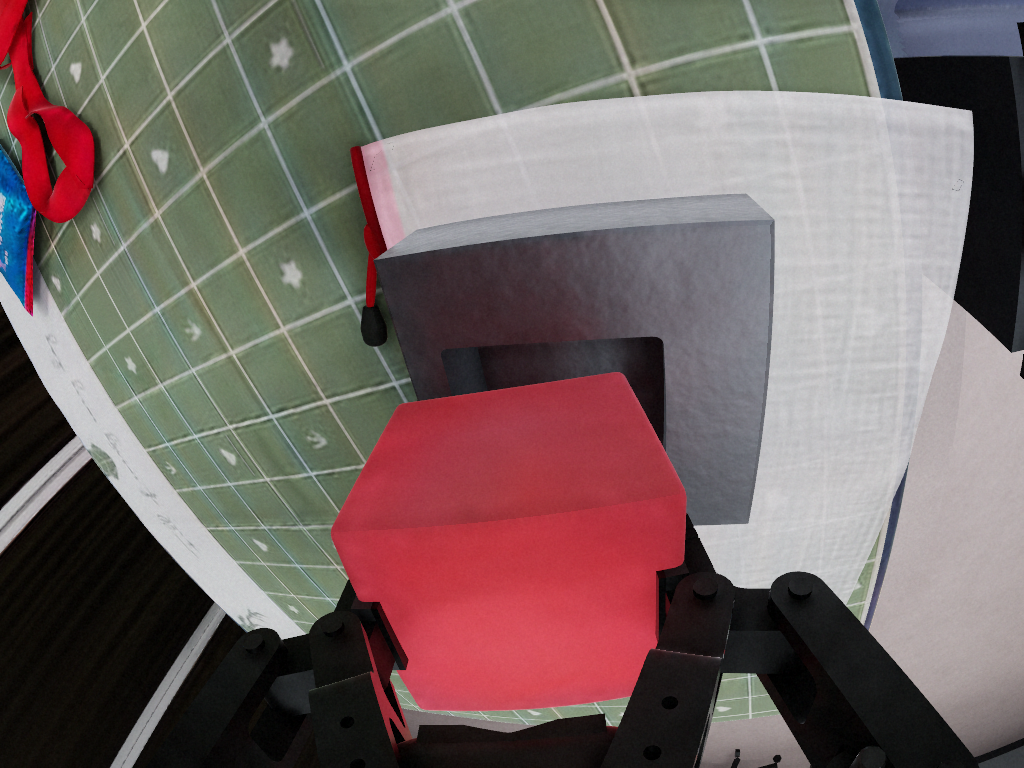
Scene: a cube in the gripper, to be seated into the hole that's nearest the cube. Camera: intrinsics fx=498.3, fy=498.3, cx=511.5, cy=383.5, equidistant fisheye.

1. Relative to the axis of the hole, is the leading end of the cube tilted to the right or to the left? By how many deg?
10 degrees left

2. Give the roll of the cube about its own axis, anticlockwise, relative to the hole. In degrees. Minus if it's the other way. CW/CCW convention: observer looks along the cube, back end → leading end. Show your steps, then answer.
Across its leading end, its midline runs from [422, 492] to [629, 465]
Matched to the hole, that would run from [422, 493] to [629, 464]
So it's rolled about 0°
=> 0

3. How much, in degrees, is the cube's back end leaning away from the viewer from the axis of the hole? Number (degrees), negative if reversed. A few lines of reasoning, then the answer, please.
If it were straight, the cube would be seen about 45° from end-on
It's seen about 33° from end-on
Its back end leans 45 - 33 = 12° toward the viewer, so its leading end points away from the viewer
=> -12

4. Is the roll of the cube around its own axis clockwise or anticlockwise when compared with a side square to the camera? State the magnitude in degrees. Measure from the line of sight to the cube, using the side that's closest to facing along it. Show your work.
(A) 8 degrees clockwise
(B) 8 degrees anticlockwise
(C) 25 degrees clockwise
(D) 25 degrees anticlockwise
Across its leading end, its midline runs from [422, 492] to [629, 465]
Square to the camera, that would run from [419, 479] to [629, 478]
So it's rolled about 8° anticlockwise
=> B

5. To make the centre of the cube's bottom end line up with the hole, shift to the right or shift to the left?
Right

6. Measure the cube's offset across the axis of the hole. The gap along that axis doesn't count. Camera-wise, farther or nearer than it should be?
Farther

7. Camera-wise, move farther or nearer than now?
Nearer

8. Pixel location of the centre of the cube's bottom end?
[524, 480]

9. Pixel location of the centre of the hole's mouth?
[560, 433]

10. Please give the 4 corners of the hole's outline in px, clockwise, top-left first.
[438, 349], [663, 335], [666, 504], [484, 502]

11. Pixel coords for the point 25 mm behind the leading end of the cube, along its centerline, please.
[524, 526]

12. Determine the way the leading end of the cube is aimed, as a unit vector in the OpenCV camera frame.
[0.02, -0.38, 0.93]

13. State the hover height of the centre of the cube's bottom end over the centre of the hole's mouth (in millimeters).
25.8

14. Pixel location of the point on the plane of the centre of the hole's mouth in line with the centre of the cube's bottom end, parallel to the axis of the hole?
[538, 433]
